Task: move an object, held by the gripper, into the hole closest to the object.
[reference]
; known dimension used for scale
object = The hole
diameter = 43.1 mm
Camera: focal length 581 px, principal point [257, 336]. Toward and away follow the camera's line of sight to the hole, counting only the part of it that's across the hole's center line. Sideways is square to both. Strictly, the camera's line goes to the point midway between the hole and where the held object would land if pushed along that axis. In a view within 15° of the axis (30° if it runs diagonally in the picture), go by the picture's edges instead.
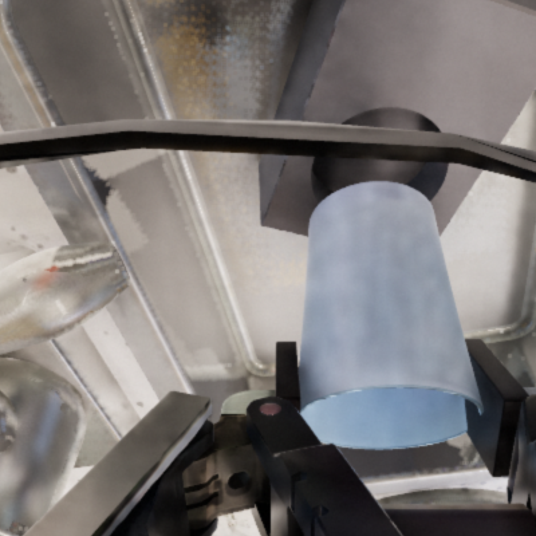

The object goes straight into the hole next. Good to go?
No. Tilt the object's rear end 8° to the right and 13° nearer to the camera, pivoting on its leading end. Shift the object 6.5 mm to the right and 8.9 mm nearer to the camera. Then push it straight in.
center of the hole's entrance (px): [379, 172]
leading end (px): [370, 221]
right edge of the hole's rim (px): [448, 149]
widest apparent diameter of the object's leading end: 126 px
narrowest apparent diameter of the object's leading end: 77 px
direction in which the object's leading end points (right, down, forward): [0.03, -0.88, 0.47]
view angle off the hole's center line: 34°
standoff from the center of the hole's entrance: 11.2 mm
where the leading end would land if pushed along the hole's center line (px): [365, 201]
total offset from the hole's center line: 11.0 mm
